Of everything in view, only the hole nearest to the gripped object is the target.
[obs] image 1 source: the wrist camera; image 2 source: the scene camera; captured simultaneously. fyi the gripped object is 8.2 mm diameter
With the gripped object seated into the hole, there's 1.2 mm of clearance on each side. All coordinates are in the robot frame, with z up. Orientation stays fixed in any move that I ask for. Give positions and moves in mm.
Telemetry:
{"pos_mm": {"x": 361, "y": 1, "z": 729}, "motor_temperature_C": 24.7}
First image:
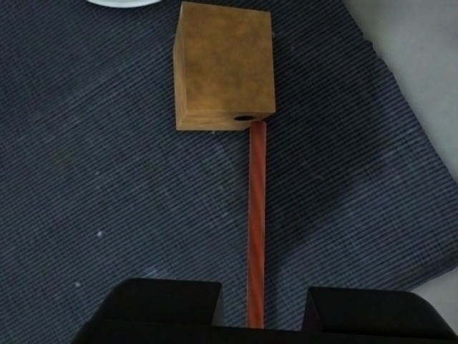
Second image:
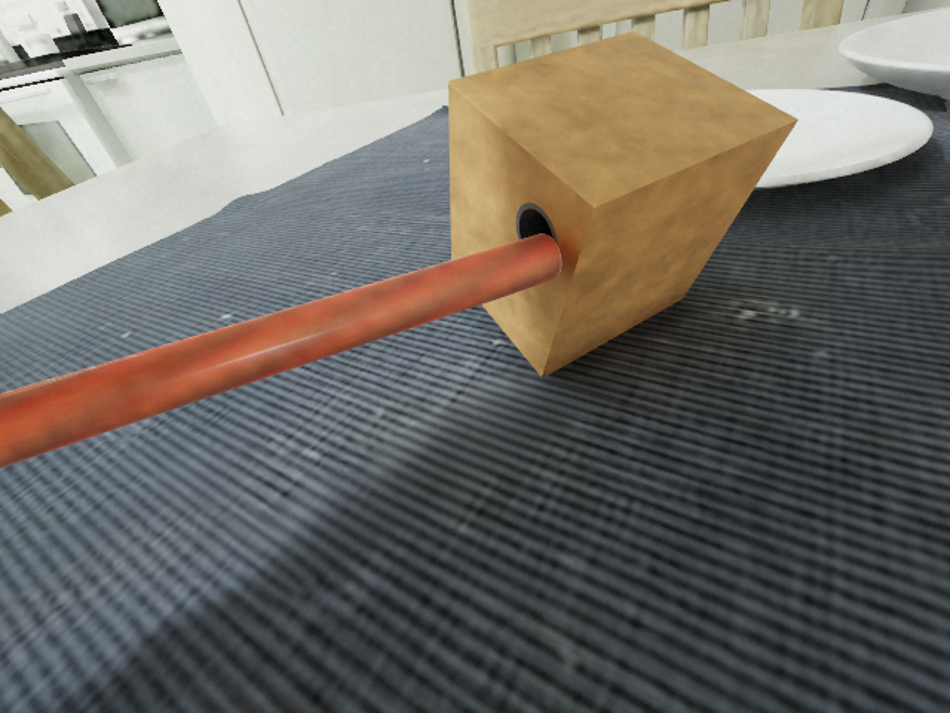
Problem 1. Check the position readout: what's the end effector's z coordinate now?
729 mm
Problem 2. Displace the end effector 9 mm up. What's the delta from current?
{"x": 0, "y": 0, "z": 9}
